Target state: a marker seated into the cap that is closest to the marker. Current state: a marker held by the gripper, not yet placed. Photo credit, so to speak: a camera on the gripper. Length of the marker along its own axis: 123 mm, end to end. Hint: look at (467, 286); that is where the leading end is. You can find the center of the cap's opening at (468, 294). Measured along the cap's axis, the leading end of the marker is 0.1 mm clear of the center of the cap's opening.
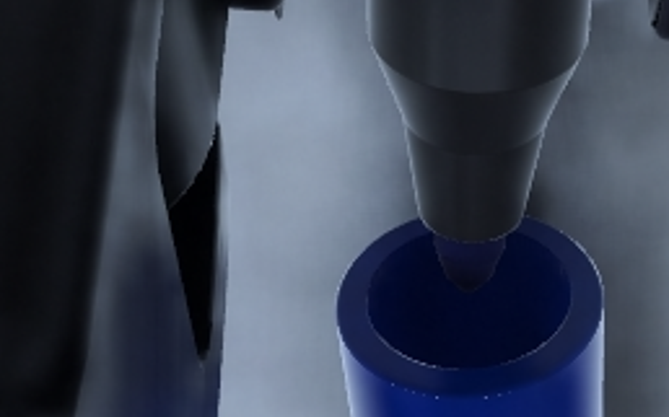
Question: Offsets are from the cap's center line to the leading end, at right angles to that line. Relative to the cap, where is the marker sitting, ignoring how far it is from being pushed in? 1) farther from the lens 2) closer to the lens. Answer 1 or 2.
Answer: 1

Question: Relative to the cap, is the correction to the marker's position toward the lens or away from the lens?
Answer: Toward the lens

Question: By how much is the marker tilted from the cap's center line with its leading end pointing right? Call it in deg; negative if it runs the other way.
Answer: -5

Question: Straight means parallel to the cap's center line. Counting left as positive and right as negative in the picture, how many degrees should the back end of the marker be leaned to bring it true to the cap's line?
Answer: 5°

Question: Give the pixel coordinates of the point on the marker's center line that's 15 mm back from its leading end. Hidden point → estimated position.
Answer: (474, 107)

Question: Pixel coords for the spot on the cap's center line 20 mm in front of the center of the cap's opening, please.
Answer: (451, 49)

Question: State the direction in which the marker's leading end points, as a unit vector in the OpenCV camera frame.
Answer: [-0.03, 0.79, 0.61]

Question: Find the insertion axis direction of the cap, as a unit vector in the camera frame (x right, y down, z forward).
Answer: [0.05, 0.79, 0.61]

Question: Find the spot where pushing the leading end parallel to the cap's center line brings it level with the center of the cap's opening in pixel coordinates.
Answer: (468, 287)

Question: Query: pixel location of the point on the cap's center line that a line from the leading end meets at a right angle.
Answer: (468, 292)
